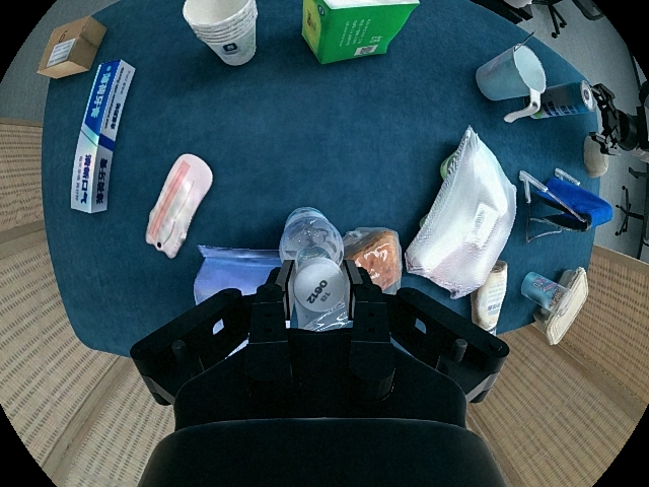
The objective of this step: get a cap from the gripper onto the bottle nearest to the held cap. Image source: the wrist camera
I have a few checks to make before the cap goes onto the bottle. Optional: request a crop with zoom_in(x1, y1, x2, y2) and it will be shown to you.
zoom_in(270, 230, 380, 340)
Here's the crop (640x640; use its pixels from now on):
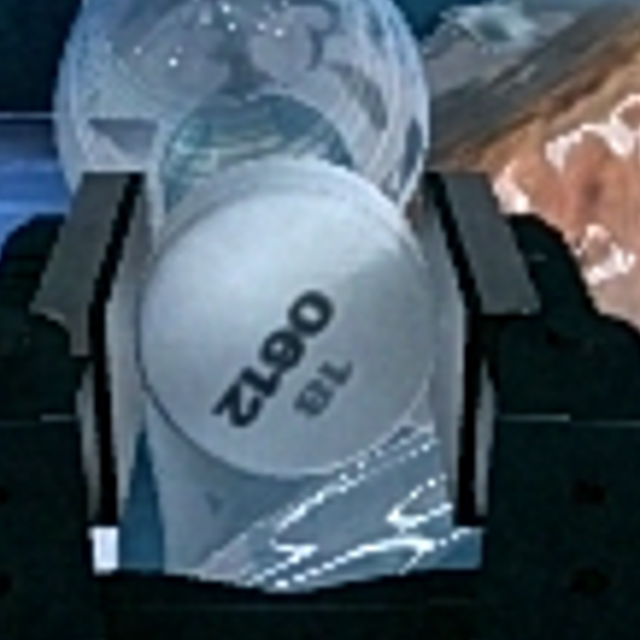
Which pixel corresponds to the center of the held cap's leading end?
(285, 291)
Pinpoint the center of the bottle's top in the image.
(266, 220)
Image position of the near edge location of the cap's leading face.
(253, 156)
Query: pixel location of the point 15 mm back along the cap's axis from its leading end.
(286, 337)
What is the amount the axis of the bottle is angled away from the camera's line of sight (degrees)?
21°
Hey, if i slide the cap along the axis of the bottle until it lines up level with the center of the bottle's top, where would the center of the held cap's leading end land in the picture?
(267, 218)
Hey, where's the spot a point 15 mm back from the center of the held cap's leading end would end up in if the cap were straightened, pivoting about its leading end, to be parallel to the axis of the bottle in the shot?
(299, 350)
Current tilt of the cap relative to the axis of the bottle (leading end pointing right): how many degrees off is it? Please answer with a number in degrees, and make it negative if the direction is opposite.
+4
